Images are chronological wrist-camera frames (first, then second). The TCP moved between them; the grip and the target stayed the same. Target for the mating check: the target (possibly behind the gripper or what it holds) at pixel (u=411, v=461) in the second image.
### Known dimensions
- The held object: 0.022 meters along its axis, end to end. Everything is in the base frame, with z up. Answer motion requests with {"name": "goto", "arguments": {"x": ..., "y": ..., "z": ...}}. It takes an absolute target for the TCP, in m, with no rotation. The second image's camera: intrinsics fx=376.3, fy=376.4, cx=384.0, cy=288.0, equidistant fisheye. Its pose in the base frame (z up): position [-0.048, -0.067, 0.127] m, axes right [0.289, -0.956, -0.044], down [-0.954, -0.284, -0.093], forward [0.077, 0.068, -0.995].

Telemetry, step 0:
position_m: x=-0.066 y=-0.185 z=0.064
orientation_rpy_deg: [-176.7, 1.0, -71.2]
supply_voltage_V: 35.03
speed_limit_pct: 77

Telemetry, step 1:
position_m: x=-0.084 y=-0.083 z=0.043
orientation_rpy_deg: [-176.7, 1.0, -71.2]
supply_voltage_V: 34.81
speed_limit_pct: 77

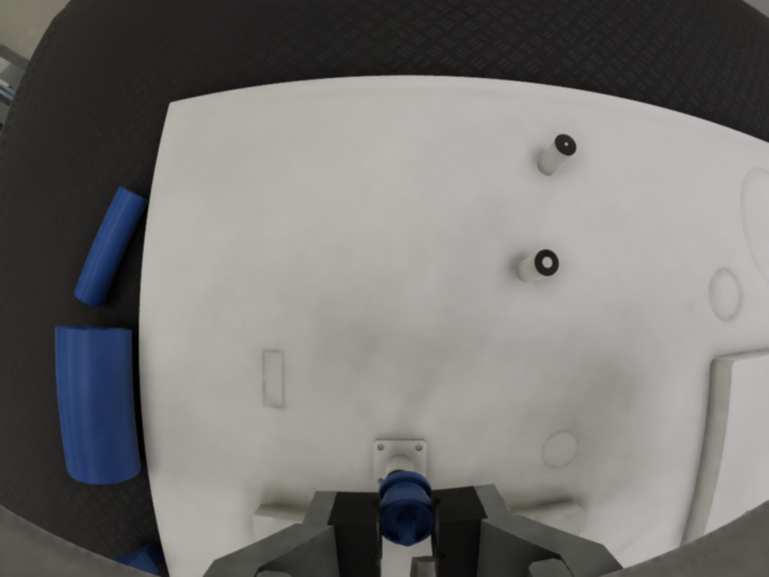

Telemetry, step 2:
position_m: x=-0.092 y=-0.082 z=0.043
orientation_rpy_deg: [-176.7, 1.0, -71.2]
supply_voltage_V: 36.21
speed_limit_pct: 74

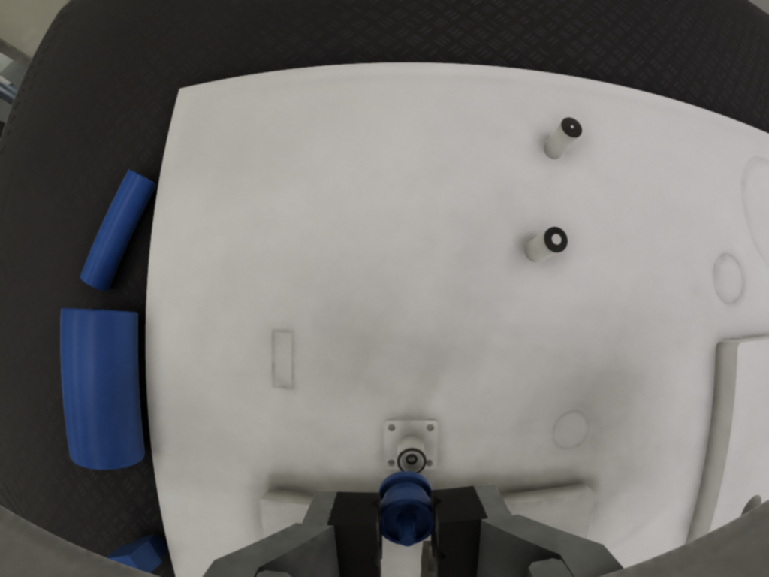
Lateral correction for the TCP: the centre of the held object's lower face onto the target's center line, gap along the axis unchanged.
{"name": "goto", "arguments": {"x": -0.086, "y": -0.082, "z": 0.043}}
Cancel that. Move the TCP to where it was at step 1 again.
{"name": "goto", "arguments": {"x": -0.084, "y": -0.083, "z": 0.043}}
